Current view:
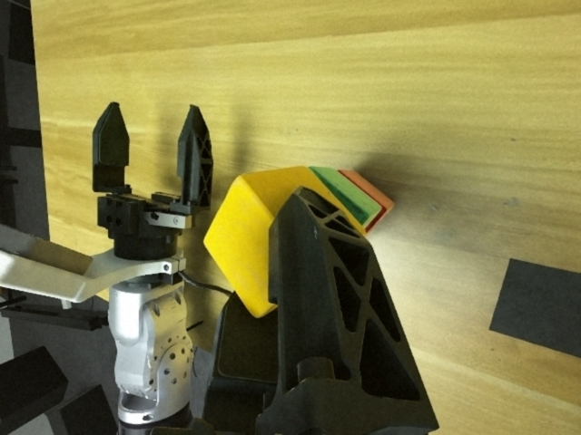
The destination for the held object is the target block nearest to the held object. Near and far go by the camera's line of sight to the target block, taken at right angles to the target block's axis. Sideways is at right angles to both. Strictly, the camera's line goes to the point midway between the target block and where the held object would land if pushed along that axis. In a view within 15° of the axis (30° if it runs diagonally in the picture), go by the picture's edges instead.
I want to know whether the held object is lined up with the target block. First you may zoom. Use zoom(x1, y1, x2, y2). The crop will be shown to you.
zoom(230, 100, 500, 370)
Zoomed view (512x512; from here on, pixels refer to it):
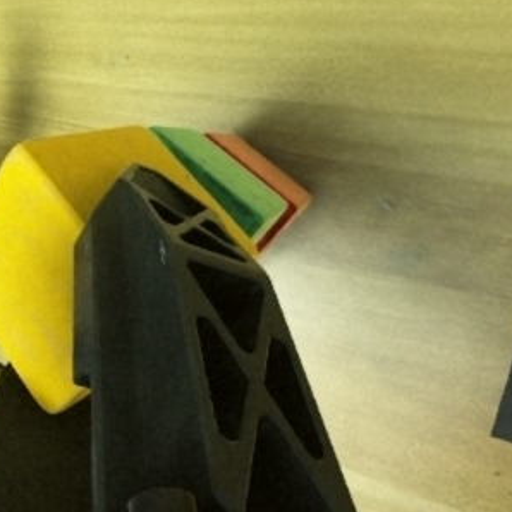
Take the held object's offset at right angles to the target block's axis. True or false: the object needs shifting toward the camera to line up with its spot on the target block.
False
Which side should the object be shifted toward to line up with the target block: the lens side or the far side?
the far side
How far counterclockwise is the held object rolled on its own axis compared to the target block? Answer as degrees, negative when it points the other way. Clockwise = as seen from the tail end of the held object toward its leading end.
-6
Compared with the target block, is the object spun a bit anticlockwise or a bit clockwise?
clockwise
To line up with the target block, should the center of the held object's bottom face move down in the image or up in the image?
up
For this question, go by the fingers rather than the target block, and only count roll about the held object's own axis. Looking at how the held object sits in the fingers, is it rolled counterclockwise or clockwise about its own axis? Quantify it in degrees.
5° clockwise
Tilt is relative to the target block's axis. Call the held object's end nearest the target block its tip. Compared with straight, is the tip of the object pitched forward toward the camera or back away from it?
The tip is pitched forward toward the camera.
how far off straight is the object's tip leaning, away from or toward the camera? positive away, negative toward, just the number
-14°
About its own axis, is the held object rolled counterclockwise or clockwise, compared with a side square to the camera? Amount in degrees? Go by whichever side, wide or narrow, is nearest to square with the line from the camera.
22° counterclockwise
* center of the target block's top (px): (159, 228)
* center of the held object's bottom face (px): (153, 238)
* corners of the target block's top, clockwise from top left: (146, 122), (266, 220), (171, 330), (70, 234)
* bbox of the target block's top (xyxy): [70, 122, 266, 330]
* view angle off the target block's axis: 24°
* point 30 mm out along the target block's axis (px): (108, 247)
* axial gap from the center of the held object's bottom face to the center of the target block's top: 13.8 mm
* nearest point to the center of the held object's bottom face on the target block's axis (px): (138, 236)
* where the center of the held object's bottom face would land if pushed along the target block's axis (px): (174, 229)
